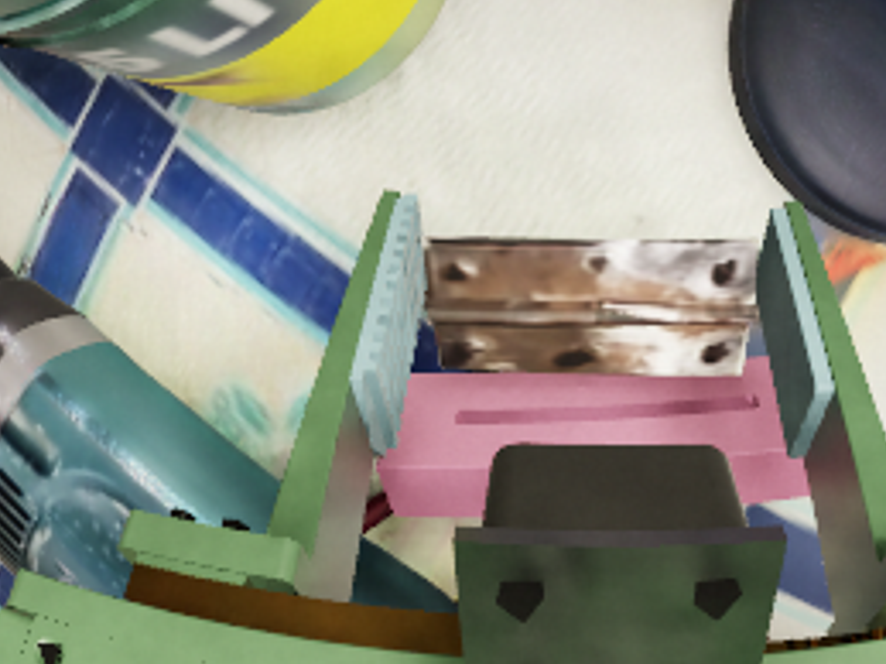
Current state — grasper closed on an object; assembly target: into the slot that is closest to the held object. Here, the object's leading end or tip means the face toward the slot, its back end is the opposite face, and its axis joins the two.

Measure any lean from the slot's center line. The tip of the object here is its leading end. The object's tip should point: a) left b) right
b
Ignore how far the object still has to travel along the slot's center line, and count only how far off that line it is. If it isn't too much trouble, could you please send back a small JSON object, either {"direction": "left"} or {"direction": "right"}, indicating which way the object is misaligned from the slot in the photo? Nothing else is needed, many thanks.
{"direction": "left"}
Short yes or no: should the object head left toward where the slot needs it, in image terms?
No
